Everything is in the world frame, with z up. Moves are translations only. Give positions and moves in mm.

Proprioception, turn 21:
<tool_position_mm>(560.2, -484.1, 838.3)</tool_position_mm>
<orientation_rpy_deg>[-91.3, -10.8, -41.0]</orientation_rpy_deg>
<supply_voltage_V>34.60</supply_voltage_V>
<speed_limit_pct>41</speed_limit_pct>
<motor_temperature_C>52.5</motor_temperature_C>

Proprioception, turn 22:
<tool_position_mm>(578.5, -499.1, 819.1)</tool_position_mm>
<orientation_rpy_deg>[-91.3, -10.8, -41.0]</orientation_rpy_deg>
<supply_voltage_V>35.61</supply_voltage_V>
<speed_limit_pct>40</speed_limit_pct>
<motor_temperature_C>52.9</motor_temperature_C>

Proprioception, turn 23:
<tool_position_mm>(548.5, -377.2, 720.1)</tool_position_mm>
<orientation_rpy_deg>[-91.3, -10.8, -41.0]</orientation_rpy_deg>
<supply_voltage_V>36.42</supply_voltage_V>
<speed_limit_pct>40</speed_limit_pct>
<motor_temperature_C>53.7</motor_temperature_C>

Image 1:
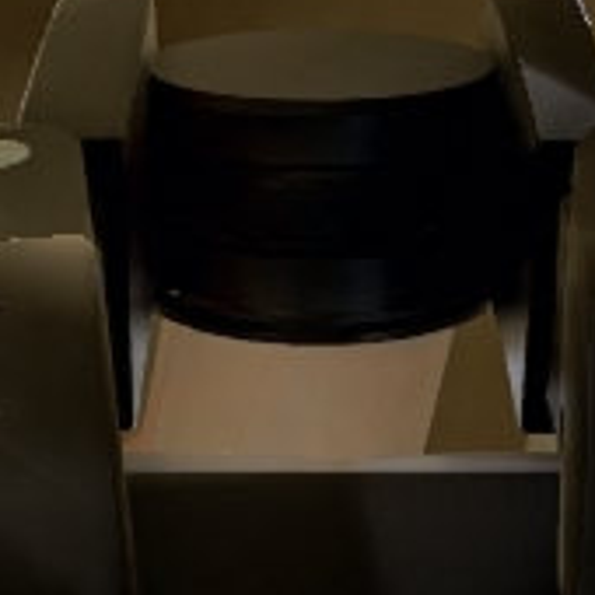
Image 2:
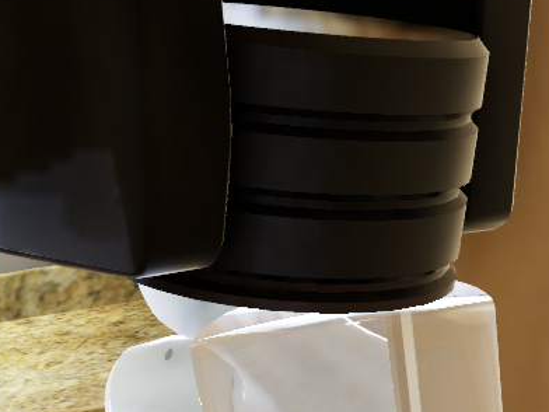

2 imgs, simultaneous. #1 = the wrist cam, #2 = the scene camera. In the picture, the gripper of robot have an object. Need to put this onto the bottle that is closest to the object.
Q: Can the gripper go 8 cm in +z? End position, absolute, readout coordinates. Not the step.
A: (548.5, -377.2, 800.1)
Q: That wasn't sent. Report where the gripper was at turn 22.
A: (578.5, -499.1, 819.1)
